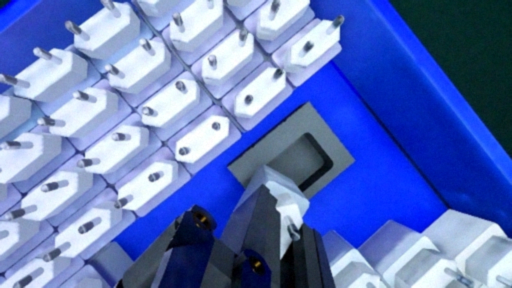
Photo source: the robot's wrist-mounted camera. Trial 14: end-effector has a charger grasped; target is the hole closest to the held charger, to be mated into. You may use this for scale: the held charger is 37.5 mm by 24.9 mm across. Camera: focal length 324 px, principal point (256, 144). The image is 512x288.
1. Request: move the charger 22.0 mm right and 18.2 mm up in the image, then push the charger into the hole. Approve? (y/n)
No. Swing the charger's rear end 7° up in the image, pivoting on its leading end. Turn it 22° clockwise, as seen from its rear end. Then make that move, and guide it straight in.
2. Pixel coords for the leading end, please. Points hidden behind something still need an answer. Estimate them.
(263, 197)
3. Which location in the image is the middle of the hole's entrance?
(297, 168)
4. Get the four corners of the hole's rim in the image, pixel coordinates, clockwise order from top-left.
(258, 171), (308, 130), (335, 164), (286, 206)
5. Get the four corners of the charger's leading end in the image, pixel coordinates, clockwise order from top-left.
(261, 162), (295, 181), (265, 232), (230, 214)
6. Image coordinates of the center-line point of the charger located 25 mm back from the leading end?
(267, 211)
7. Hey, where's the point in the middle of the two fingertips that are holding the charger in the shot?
(275, 227)
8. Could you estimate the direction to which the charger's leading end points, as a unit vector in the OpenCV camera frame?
[-0.07, -0.13, 0.99]
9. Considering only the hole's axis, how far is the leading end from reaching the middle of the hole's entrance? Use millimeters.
Hard to tell from nearly end-on: probably 0 to 15 mm. A look from the side would help.
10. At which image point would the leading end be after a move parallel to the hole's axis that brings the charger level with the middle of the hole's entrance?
(262, 197)
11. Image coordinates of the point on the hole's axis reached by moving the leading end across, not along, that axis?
(298, 168)
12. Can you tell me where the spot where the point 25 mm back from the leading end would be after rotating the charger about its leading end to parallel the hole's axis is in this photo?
(268, 205)
